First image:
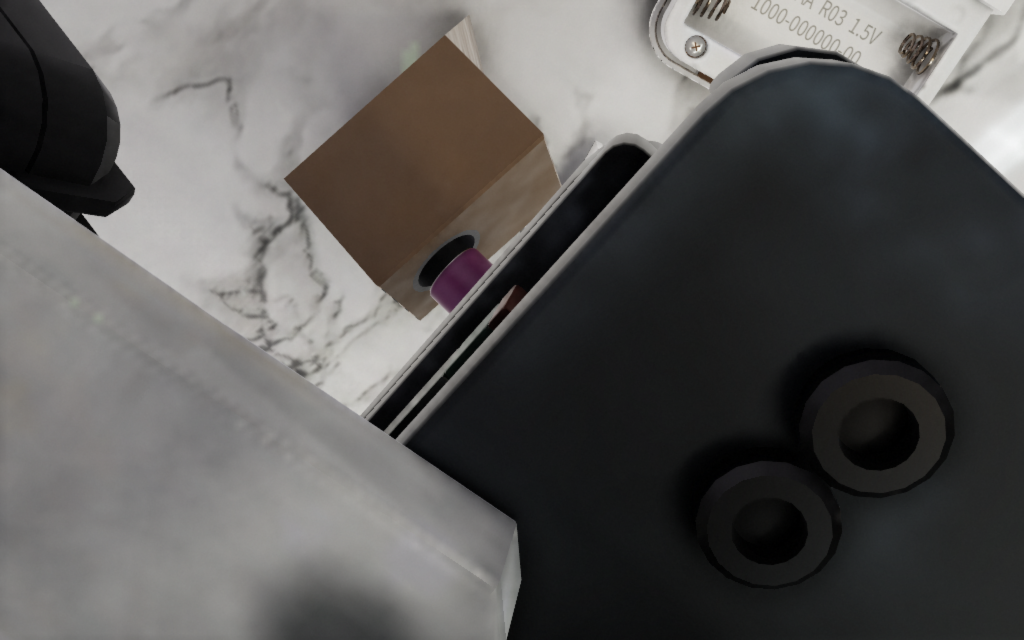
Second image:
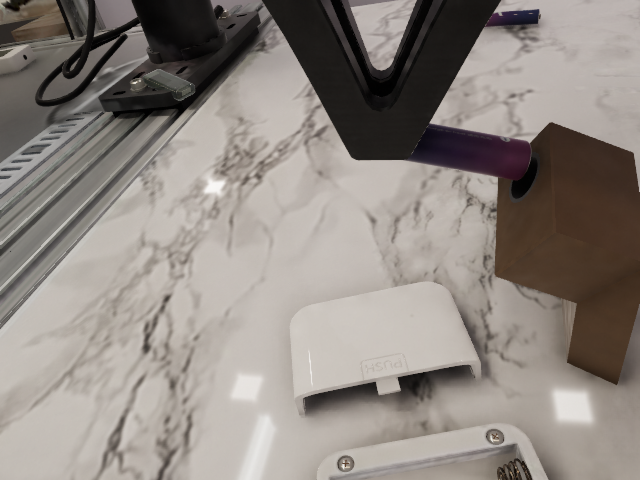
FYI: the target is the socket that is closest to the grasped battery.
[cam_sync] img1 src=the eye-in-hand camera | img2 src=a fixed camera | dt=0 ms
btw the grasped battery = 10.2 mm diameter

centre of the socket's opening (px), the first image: (446, 261)
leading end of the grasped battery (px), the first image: (449, 269)
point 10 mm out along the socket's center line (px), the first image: (486, 304)
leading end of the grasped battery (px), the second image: (523, 161)
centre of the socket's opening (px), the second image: (523, 177)
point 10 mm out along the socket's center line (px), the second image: (489, 165)
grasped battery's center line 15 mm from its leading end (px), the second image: (466, 150)
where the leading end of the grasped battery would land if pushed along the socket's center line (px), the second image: (535, 165)
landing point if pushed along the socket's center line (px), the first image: (437, 255)
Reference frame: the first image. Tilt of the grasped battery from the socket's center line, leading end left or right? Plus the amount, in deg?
4° left
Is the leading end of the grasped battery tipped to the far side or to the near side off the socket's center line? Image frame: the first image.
near side
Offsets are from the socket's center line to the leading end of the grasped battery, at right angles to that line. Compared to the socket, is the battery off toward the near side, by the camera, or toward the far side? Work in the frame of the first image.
Toward the near side, 4.8 mm.
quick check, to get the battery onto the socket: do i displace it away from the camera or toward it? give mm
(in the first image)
away from the camera, 4.8 mm
